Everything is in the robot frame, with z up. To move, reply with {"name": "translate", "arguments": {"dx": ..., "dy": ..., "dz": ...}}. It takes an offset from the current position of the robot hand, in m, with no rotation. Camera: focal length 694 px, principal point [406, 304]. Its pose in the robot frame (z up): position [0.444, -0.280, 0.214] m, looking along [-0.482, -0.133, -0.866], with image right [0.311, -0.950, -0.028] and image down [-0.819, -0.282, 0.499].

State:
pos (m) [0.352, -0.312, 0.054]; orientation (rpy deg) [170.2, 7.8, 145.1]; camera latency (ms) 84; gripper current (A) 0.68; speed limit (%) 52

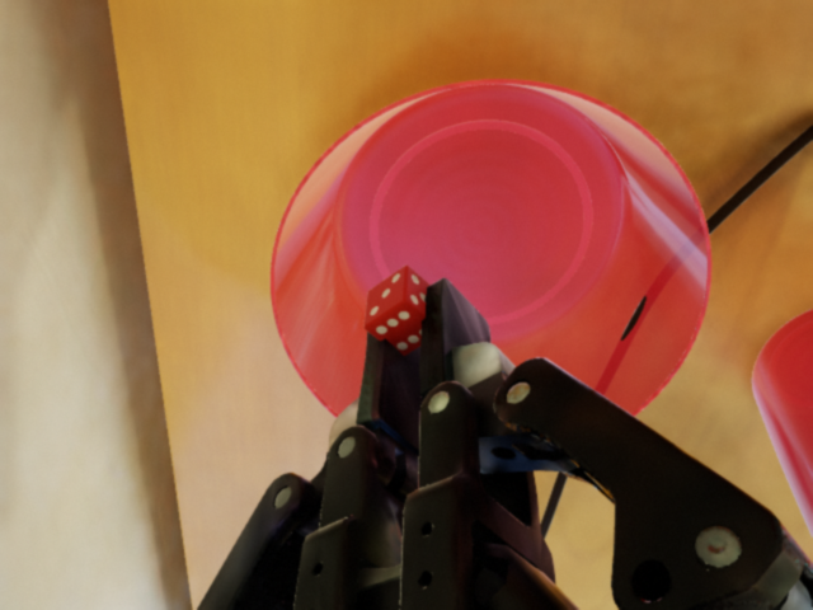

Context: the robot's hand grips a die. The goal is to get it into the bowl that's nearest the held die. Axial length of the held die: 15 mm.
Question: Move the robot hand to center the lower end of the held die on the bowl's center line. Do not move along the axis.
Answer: {"name": "translate", "arguments": {"dx": 0.001, "dy": -0.023, "dz": 0.000}}
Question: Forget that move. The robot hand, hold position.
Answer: {"name": "translate", "arguments": {"dx": 0.000, "dy": 0.000, "dz": 0.000}}
